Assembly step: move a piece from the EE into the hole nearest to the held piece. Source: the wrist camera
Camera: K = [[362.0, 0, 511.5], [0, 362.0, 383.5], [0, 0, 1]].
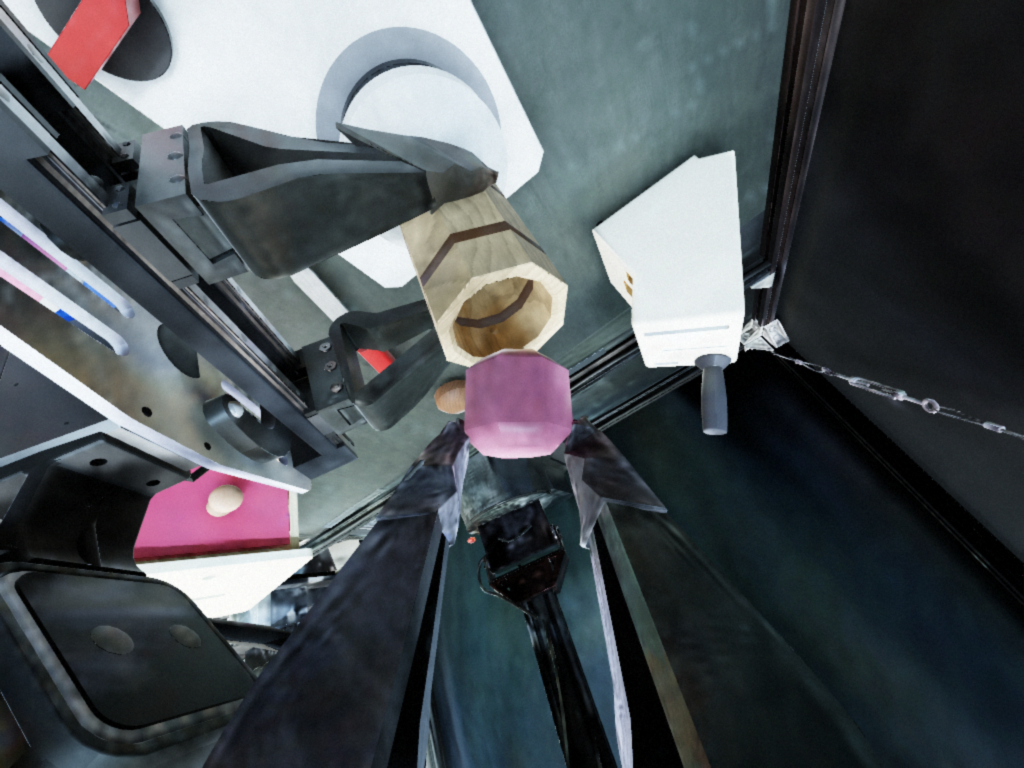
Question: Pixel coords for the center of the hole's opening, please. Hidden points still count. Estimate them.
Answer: (506, 323)
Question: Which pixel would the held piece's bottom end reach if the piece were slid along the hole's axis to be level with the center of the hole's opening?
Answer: (494, 319)
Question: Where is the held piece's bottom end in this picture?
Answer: (515, 363)
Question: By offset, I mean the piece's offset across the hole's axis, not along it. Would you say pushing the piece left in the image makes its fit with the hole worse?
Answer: Yes
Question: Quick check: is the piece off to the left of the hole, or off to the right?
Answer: It's off to the left.
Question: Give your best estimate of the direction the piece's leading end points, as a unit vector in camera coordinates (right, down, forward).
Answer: [-0.02, -0.93, 0.36]
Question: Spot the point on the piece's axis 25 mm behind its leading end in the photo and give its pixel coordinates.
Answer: (518, 452)
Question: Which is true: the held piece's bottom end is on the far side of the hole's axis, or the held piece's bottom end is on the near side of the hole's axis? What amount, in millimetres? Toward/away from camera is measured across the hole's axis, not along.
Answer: Near side, 4.4 mm
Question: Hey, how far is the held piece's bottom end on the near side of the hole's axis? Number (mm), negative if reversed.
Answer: 4.4
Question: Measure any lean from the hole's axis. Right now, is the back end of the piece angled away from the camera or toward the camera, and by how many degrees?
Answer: Away from the camera, 8 degrees
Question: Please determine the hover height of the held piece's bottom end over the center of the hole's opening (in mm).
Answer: 18.4 mm
